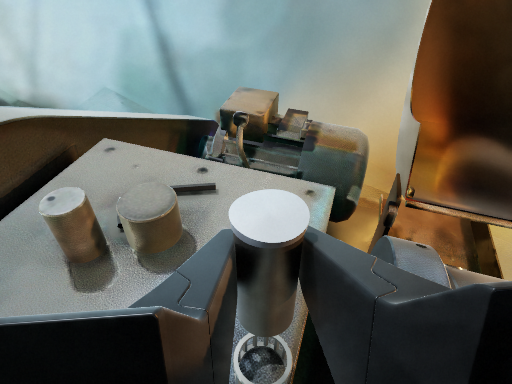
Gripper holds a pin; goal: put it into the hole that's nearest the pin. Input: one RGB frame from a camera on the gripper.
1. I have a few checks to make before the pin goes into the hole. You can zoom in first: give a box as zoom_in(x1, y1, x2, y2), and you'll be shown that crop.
zoom_in(170, 124, 430, 384)
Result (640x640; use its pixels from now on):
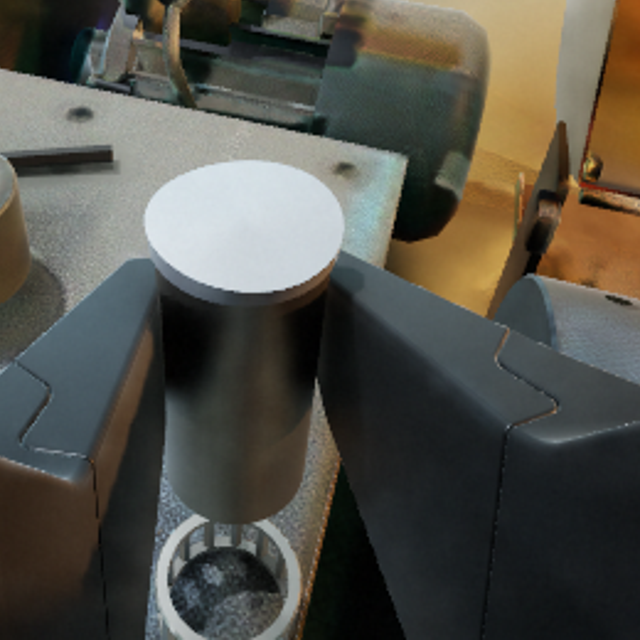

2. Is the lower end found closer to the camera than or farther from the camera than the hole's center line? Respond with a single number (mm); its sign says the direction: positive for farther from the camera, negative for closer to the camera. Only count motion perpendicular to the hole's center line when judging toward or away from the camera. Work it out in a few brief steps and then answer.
Lower end at (234, 461), hole at (227, 576)
Gap along the axis ≈ 33.8 mm
Pushed straight in, it lands at (227, 563)
Its miss has a component of 13.2 px farther from the camera
Scale that way ≈ 6.09 px/mm
Offset = 13.2 / 6.09 = 2.2 mm
Final answer: 2.2

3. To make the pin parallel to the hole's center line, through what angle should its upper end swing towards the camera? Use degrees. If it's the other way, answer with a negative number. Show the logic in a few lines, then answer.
If it were straight, the pin would be seen about 29° from end-on
It's seen about 33° from end-on
Its upper end leans 33 - 29 = 4° farther from the camera, so its lower end points closer to the camera
Final answer: 4

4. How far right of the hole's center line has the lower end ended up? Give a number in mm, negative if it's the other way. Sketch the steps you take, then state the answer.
Lower end at (234, 461), hole at (227, 576)
Gap along the axis ≈ 33.8 mm
Pushed straight in, it lands at (227, 563)
Its miss has a component of 0.9 px left
Scale that way ≈ 5.95 px/mm
Offset = 0.9 / 5.95 = 0.2 mm
Final answer: -0.2

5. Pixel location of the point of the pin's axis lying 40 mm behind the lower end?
(242, 255)

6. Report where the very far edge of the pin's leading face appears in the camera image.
(238, 403)

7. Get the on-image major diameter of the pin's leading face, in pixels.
139 px

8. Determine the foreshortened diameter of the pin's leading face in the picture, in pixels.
123 px

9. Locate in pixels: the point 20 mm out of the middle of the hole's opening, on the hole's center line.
(231, 521)

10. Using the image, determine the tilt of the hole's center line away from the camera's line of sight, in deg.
22 degrees

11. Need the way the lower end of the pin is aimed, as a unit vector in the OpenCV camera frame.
[0.00, 0.80, 0.61]

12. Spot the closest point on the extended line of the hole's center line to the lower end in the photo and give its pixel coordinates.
(234, 475)

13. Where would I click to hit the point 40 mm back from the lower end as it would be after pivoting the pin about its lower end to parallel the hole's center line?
(247, 274)
